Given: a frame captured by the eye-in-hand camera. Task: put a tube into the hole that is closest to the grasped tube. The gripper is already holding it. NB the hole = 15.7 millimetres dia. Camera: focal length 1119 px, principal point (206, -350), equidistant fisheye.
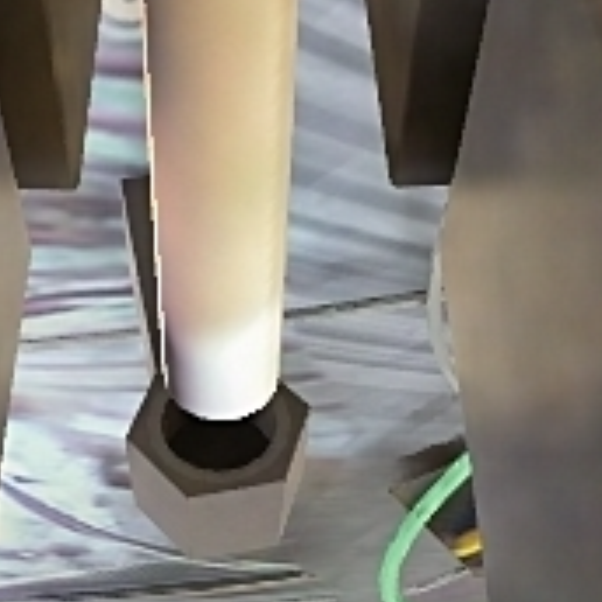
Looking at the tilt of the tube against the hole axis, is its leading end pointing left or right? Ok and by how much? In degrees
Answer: 0 degrees
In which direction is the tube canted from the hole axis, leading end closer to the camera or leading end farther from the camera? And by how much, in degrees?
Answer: Closer, 4 degrees
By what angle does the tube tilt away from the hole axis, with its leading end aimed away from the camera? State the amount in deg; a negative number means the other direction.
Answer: -4
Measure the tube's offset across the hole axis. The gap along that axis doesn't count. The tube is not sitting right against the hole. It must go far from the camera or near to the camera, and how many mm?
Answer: Near to the camera, by 1.5 mm.
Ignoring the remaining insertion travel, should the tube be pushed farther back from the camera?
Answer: No.
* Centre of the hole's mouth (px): (218, 422)
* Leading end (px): (221, 377)
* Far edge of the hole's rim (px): (218, 375)
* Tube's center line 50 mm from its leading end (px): (220, 110)
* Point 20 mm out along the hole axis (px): (218, 352)
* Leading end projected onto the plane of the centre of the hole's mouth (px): (221, 413)
